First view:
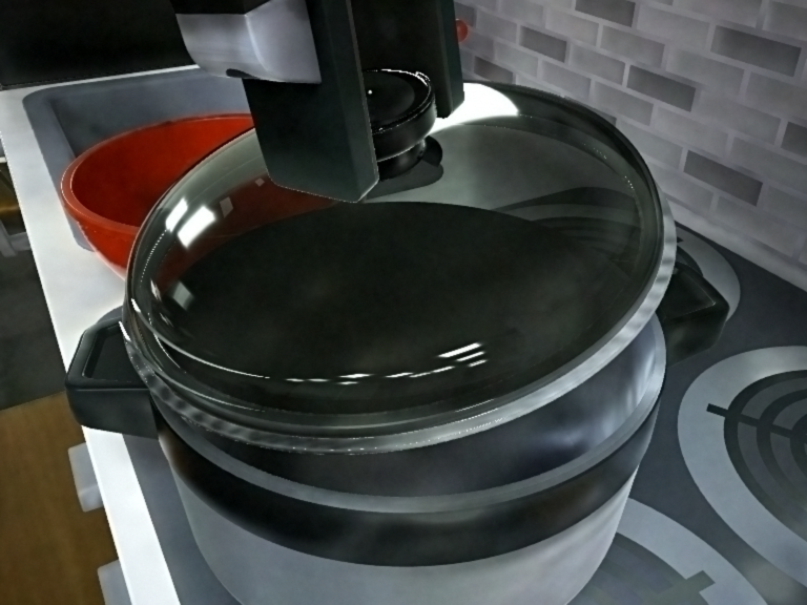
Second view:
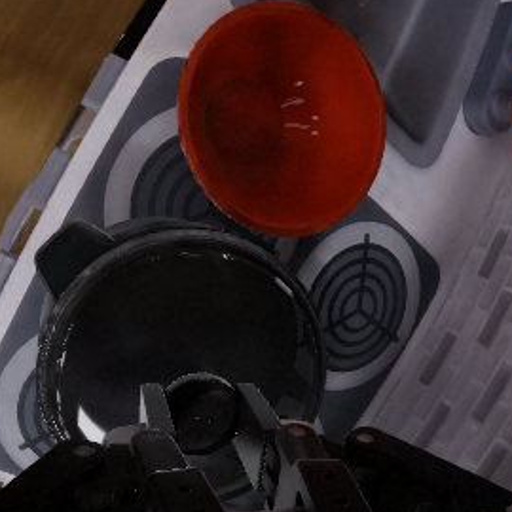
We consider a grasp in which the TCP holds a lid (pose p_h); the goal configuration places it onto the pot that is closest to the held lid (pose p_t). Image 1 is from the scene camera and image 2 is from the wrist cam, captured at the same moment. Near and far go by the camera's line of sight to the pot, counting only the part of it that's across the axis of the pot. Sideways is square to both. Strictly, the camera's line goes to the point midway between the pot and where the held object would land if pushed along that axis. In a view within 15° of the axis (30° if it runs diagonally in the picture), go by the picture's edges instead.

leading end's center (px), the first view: [391, 244]
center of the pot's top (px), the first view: [397, 312]
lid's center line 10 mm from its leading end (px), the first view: [383, 207]
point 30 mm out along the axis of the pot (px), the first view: [396, 199]
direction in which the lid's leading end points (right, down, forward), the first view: [0.17, 0.76, 0.63]
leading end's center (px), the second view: [186, 380]
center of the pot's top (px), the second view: [174, 363]
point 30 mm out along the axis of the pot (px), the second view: [197, 394]
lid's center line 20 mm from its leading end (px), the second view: [194, 400]
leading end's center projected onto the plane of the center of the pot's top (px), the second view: [173, 361]
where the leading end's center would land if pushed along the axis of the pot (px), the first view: [391, 313]
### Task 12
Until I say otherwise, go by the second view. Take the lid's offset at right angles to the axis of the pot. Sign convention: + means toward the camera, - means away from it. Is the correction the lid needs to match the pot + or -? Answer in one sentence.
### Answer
The correction is -.
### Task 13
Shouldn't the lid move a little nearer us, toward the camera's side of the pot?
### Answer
No
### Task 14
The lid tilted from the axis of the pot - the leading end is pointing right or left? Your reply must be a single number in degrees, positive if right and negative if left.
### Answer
6
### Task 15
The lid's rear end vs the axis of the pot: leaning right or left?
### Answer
left
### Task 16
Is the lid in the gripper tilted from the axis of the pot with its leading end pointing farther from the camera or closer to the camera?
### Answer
farther
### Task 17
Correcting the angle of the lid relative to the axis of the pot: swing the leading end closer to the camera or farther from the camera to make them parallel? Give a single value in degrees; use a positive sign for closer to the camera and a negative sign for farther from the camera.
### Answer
10
